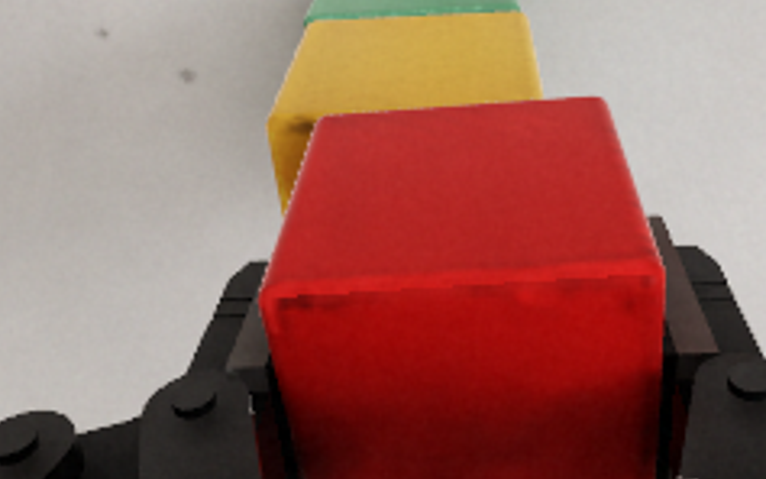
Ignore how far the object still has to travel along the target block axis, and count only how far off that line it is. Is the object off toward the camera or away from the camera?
toward the camera

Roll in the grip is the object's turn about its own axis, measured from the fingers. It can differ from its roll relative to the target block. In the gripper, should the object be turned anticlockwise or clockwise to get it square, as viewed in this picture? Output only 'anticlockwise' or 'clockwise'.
clockwise

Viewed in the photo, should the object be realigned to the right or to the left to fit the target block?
Left

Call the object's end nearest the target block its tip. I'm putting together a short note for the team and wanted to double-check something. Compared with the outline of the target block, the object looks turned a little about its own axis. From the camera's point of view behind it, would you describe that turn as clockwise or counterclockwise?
Counterclockwise

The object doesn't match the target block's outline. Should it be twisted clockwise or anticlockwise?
clockwise
